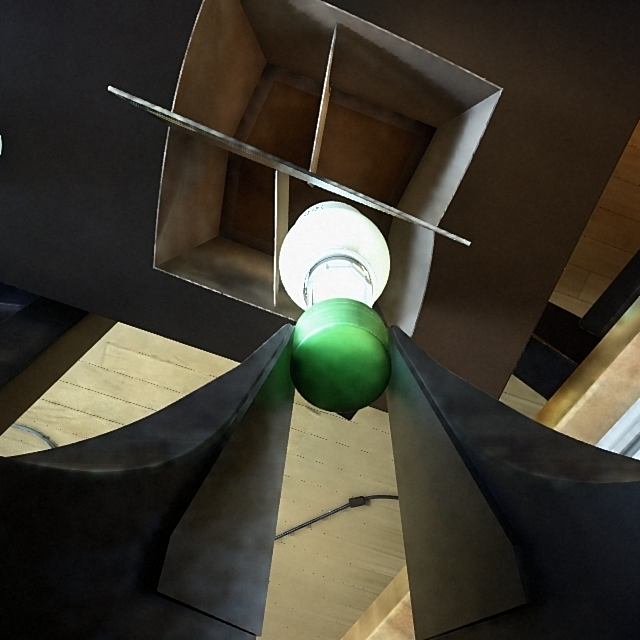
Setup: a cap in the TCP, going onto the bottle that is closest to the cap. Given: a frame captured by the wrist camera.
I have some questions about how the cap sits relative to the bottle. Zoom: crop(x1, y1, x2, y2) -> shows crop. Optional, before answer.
crop(260, 240, 450, 430)
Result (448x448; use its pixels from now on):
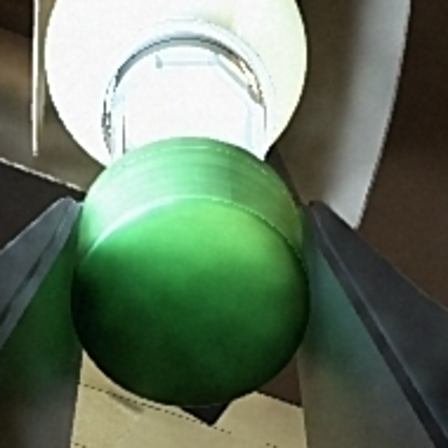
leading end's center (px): (188,238)

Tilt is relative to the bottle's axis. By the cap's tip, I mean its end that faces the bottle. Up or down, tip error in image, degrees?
Up 7°

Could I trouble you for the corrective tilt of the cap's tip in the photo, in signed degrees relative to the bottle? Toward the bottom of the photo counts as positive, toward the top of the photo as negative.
+7°
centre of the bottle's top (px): (187,142)

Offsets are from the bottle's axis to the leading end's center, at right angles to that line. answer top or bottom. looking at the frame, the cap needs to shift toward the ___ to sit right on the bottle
top

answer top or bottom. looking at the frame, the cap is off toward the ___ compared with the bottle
bottom
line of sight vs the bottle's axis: 13°
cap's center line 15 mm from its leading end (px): (190,301)
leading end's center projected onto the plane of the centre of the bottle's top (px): (185,203)
